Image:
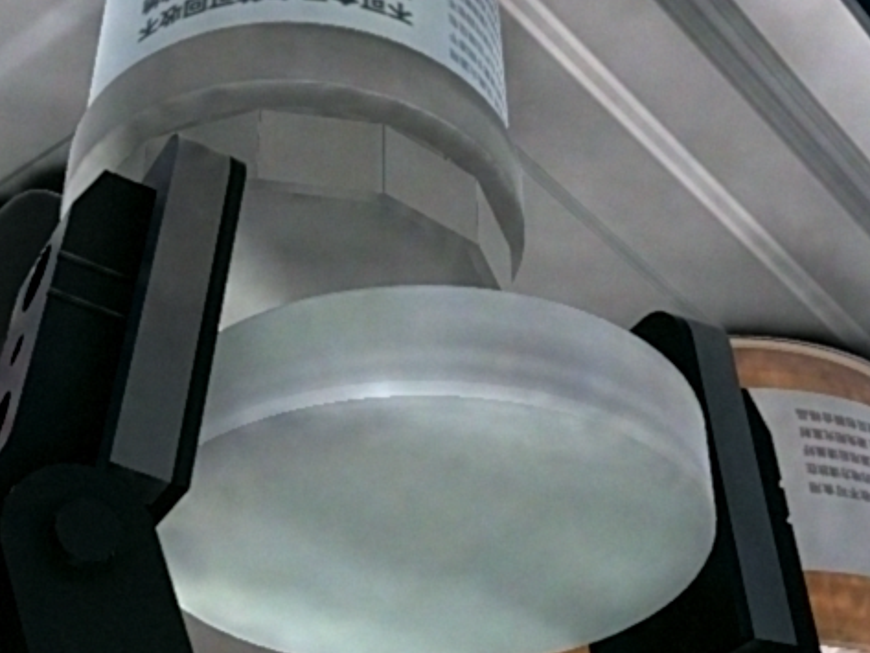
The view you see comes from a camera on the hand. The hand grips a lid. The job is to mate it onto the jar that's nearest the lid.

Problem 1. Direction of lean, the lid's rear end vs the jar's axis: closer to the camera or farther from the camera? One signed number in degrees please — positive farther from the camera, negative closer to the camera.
1
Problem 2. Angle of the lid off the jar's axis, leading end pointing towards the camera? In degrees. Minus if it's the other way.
1
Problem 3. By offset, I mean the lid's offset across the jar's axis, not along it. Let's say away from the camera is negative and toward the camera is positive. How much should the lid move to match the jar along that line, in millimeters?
-7.2 mm
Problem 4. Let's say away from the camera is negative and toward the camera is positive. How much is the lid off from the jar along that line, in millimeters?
+7.2 mm
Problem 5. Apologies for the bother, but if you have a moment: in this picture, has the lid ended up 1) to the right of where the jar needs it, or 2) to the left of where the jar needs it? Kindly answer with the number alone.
1
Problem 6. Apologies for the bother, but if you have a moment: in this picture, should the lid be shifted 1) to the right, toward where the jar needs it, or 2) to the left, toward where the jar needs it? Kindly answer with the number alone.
2
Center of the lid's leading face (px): (421, 450)
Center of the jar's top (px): (290, 327)
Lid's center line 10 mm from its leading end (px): (421, 545)
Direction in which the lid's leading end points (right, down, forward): [0.01, -0.82, 0.58]
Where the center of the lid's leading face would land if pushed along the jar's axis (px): (418, 287)
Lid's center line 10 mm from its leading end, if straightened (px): (422, 544)
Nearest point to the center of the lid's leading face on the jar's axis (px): (282, 488)
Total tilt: 1 degree
